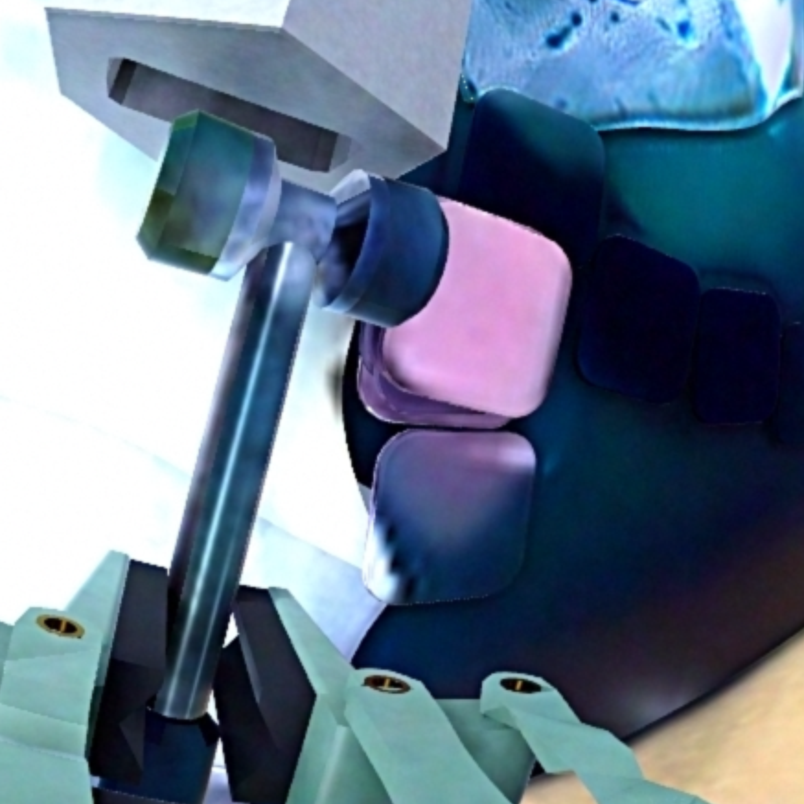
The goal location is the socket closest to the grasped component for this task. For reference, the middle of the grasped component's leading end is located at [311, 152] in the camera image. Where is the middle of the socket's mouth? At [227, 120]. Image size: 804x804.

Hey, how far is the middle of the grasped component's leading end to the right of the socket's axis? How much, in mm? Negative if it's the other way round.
18.9
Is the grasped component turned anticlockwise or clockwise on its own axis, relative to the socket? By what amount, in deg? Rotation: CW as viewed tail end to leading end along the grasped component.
3° clockwise
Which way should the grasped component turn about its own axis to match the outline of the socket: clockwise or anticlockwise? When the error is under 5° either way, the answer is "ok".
ok
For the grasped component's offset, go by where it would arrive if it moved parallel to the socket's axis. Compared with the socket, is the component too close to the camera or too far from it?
Too close
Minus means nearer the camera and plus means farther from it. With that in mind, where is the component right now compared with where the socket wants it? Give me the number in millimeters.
-15.4 mm
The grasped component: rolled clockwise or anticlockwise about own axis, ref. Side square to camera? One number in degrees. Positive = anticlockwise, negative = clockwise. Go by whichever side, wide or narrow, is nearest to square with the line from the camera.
-15
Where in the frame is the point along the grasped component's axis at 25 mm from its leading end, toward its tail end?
[280, 273]
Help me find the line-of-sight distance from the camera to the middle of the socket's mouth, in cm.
15.3 cm
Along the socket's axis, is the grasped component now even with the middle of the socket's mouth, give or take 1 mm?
no
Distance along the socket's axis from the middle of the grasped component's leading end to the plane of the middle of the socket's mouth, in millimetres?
7.0 mm
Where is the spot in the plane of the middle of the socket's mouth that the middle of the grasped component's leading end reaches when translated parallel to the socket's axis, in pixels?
[319, 121]
